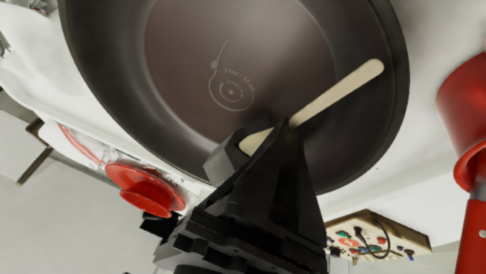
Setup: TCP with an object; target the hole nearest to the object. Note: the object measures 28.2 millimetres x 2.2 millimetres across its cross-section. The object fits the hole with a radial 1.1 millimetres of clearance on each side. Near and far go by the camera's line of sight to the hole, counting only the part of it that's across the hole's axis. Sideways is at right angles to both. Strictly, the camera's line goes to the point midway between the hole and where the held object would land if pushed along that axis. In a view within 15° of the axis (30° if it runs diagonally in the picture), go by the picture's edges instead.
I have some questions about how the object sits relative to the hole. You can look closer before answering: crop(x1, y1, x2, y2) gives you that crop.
crop(210, 80, 330, 200)
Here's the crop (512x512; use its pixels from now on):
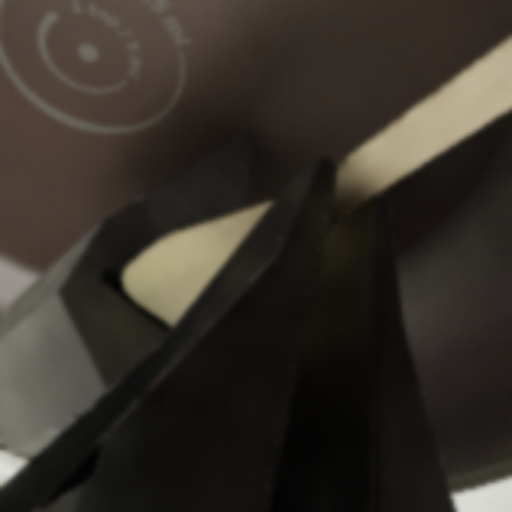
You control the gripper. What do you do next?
Twist the object 7 degrees clockwise, as seen from its tail end. Then push it straight in.
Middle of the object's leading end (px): (158, 313)
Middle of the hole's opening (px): (153, 312)
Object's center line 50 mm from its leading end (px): (301, 216)
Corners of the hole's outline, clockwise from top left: (106, 265), (205, 345), (199, 359), (98, 278)
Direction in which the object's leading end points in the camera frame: [-0.52, 0.43, 0.74]
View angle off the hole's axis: 40 degrees
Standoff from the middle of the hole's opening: 0.9 mm
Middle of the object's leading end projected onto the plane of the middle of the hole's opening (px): (156, 314)
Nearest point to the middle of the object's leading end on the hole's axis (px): (155, 311)
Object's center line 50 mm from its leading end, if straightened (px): (302, 218)
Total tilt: 1 degree
